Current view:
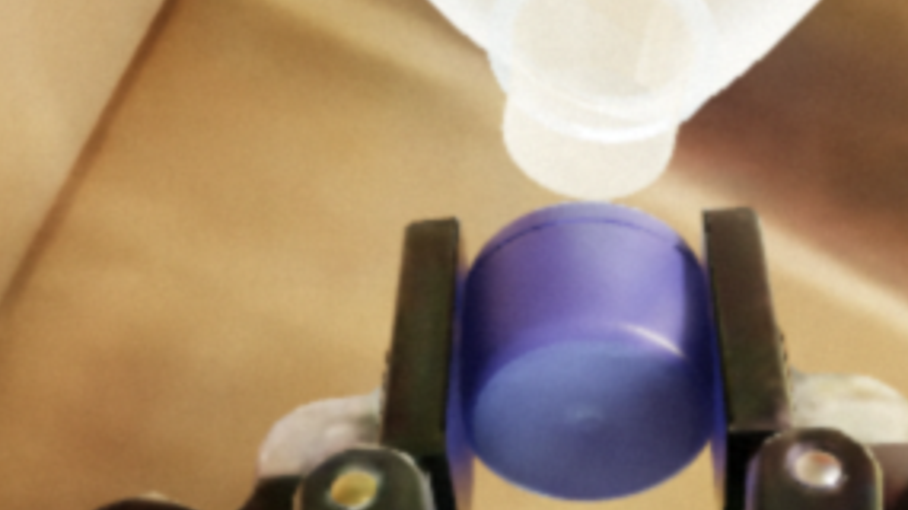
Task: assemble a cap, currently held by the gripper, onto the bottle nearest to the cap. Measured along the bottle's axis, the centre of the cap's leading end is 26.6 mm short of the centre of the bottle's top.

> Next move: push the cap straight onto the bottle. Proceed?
No. Tilt the cap's tail end 6° to the left and 7° away from the viewer, pivoting on its leading end. Shift the cap 3 mm to the left and 2 mm toward the viewer. Then guide it straight on.
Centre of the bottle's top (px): (588, 136)
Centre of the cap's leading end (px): (586, 293)
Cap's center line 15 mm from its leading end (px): (587, 380)
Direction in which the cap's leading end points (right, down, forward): [-0.03, -0.65, 0.76]
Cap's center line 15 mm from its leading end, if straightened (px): (571, 389)
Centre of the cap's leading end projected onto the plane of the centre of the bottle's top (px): (608, 148)
